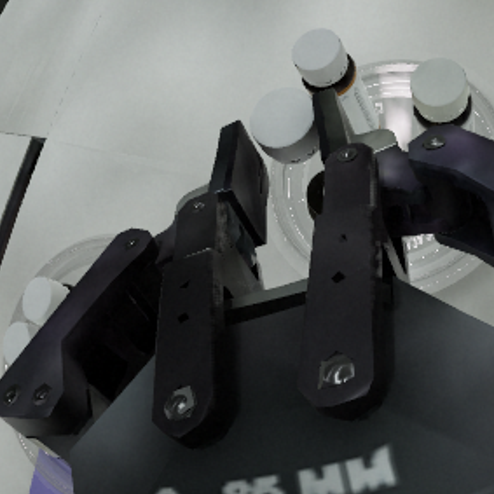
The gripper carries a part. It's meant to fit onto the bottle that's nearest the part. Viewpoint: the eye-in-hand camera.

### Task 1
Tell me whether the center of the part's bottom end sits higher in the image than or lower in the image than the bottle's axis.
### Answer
higher

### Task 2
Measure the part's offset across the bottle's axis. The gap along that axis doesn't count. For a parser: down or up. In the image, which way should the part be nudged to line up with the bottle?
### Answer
down
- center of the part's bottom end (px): (294, 135)
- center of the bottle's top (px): (329, 191)
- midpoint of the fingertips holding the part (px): (291, 132)
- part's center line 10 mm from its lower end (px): (285, 121)
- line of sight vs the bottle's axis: 26°
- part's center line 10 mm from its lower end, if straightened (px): (284, 121)
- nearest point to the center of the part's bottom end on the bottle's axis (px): (304, 160)
